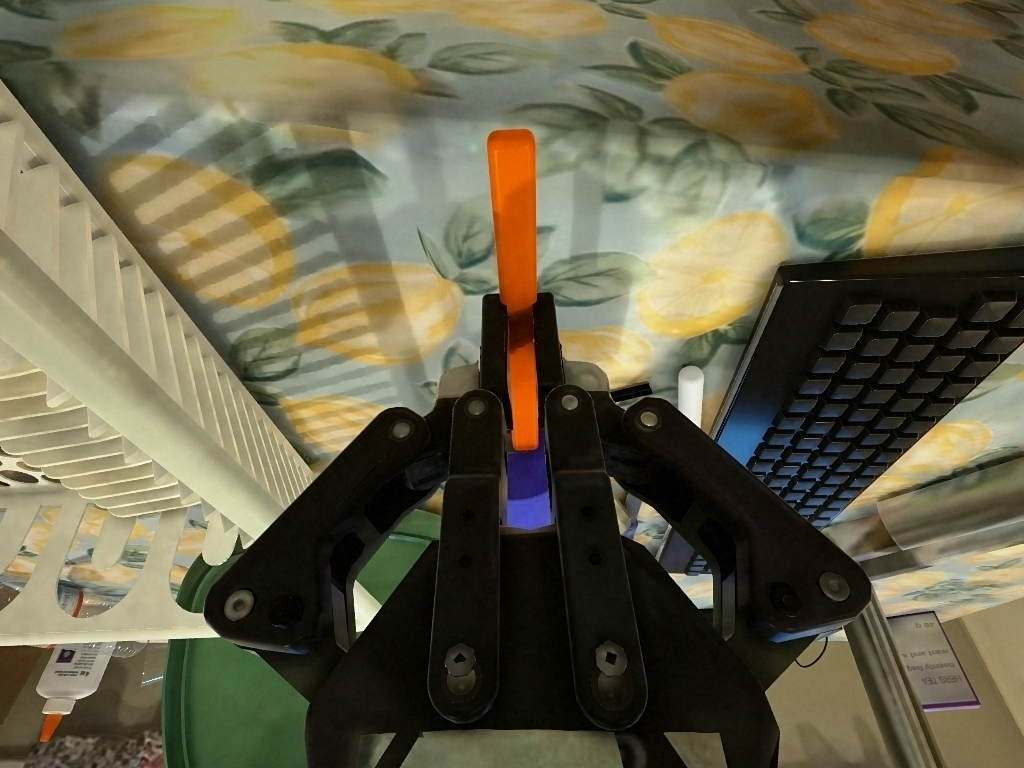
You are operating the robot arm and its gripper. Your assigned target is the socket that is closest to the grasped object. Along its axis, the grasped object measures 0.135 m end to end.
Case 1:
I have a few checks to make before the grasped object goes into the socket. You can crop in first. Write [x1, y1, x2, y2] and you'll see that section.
[480, 380, 580, 480]
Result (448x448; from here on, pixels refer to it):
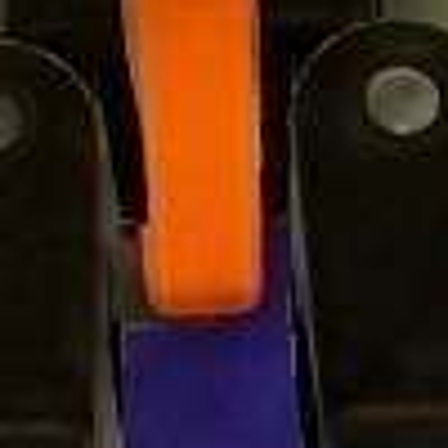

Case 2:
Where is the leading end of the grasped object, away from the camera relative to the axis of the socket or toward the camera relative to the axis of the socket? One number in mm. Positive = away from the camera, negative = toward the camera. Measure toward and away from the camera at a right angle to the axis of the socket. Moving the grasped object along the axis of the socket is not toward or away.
-2

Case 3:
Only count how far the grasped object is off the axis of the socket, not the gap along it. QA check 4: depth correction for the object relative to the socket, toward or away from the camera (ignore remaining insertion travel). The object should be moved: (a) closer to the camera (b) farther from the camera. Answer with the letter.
b

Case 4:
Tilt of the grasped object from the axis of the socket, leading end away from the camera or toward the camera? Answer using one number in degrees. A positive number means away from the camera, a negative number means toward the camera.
0

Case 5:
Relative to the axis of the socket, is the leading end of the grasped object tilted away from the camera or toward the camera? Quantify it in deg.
0°

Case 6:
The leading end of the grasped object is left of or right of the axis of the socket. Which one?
Right
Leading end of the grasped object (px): x=204, y=292
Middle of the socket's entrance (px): x=155, y=281
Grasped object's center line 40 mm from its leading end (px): x=192, y=44
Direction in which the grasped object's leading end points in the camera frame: [0.05, 0.61, 0.79]

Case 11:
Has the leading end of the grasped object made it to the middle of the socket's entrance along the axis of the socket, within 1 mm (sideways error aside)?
Yes
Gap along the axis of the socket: 1 mm
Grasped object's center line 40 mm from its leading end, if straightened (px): x=192, y=45
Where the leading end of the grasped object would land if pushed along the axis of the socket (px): x=204, y=295
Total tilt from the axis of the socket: 0°
